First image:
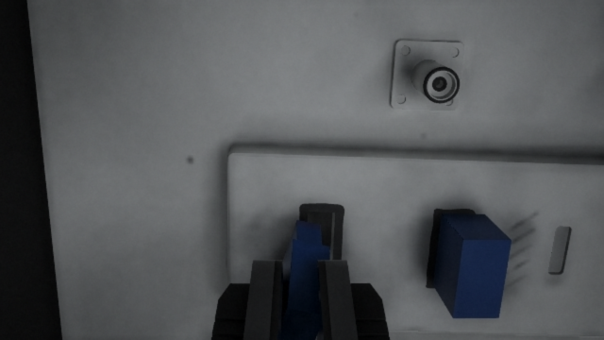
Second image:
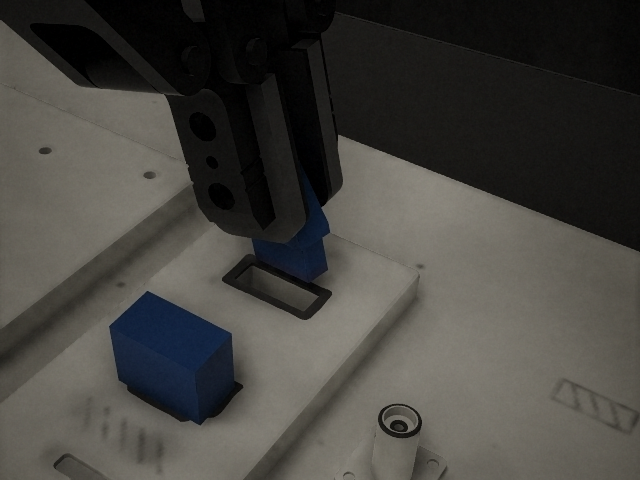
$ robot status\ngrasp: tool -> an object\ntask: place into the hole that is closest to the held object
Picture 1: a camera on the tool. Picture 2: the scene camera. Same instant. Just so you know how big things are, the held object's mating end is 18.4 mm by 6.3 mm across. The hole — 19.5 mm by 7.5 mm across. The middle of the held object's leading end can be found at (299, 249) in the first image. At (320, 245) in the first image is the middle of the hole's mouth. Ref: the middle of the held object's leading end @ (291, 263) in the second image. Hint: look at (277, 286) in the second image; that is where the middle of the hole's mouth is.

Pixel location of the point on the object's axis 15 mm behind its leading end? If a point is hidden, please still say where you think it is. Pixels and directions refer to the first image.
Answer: (299, 289)
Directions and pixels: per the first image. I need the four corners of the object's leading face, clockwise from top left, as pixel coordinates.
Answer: (296, 219), (320, 224), (301, 277), (278, 273)
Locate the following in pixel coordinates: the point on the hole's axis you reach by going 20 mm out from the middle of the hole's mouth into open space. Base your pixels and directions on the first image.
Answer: (323, 282)
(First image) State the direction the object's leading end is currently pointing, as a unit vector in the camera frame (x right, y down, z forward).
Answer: [-0.01, -0.52, 0.85]
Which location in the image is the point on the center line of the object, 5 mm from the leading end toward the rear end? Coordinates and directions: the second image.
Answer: (287, 245)
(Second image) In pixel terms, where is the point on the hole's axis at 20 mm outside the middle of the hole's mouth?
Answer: (280, 217)
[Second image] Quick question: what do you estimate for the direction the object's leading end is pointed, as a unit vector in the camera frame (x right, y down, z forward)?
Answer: [0.16, 0.83, 0.53]
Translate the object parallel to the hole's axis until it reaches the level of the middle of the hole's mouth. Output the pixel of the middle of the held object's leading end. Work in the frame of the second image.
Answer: (290, 273)
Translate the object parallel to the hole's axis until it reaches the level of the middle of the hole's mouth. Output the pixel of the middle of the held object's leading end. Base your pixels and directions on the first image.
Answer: (299, 244)
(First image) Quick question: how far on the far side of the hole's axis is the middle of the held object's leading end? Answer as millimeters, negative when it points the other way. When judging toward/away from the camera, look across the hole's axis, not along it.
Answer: -1
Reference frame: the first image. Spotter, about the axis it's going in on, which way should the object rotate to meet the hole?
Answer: Counterclockwise
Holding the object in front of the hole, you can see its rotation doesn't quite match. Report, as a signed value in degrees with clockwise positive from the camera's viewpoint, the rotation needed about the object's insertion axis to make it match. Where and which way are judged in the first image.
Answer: -13 degrees
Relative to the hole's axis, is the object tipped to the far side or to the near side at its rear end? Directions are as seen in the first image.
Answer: far side
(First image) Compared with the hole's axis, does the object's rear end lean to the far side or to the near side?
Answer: far side
